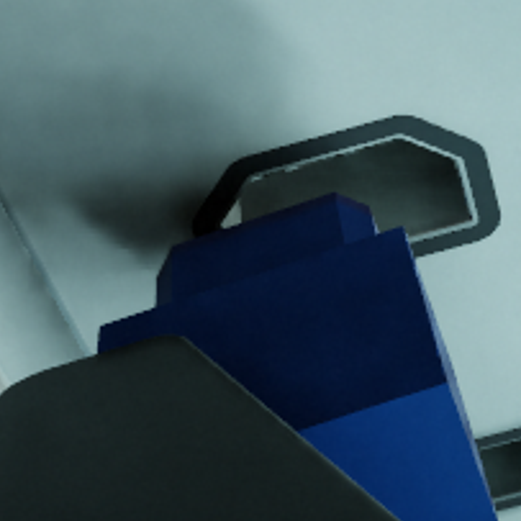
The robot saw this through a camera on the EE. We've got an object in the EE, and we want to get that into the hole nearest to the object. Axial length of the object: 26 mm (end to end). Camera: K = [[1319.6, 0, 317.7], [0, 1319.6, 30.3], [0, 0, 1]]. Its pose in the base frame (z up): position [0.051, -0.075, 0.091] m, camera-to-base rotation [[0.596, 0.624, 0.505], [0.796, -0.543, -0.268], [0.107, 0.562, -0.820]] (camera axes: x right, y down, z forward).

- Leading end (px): (270, 262)
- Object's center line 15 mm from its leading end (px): (284, 392)
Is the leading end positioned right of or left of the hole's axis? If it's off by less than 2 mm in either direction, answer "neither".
Left
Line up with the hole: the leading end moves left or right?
Right
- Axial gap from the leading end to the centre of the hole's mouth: 4.5 mm
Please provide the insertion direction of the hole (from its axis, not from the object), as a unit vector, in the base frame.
[0.00, 0.00, -1.00]
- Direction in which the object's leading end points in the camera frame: [-0.09, -0.40, 0.91]
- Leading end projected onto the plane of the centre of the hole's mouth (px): (266, 221)
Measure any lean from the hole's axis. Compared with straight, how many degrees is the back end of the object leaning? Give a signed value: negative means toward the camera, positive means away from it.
-11°
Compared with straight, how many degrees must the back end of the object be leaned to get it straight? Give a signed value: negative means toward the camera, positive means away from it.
+11°
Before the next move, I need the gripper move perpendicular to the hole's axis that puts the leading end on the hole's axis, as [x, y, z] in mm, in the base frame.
[2.9, 5.2, 0.0]
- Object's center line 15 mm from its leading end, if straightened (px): (288, 425)
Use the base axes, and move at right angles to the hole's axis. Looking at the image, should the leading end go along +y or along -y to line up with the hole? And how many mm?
+y, 5.2 mm
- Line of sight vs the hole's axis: 43 degrees
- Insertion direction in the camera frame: [-0.11, -0.56, 0.82]
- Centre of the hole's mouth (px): (342, 207)
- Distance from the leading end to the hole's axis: 6.0 mm
